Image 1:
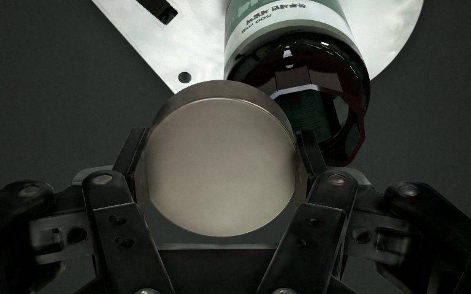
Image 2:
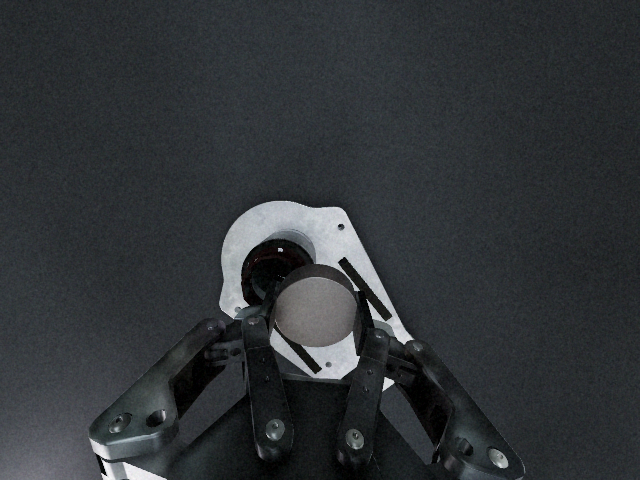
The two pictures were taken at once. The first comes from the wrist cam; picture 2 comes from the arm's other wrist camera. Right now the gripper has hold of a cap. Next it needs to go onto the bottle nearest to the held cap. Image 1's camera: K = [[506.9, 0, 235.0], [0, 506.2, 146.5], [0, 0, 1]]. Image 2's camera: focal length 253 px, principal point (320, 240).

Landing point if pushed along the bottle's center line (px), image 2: (316, 293)

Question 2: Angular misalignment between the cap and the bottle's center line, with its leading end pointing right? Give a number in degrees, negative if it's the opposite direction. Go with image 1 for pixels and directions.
-1

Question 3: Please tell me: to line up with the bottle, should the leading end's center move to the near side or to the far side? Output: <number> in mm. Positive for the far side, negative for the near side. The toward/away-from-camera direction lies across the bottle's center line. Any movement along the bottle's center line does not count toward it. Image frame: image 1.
5.0

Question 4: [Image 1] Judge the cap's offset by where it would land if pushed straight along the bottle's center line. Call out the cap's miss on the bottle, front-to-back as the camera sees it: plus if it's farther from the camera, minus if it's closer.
-5.0 mm
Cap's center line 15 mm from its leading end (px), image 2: (316, 311)
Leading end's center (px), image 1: (221, 149)
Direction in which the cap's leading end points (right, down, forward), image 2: [0.00, -0.36, 0.93]
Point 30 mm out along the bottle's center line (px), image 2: (266, 302)
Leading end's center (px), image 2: (316, 298)

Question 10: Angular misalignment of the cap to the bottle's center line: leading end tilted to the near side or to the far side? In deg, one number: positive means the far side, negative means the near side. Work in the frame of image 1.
13

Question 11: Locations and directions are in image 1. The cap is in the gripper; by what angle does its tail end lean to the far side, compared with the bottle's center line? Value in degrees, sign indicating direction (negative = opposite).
-13
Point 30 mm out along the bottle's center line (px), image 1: (313, 190)

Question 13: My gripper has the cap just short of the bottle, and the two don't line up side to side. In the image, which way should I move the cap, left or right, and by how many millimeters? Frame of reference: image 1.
Right, 31.6 mm
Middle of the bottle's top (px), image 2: (273, 286)
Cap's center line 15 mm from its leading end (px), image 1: (220, 168)
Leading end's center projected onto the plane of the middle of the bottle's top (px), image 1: (221, 134)
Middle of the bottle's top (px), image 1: (303, 137)
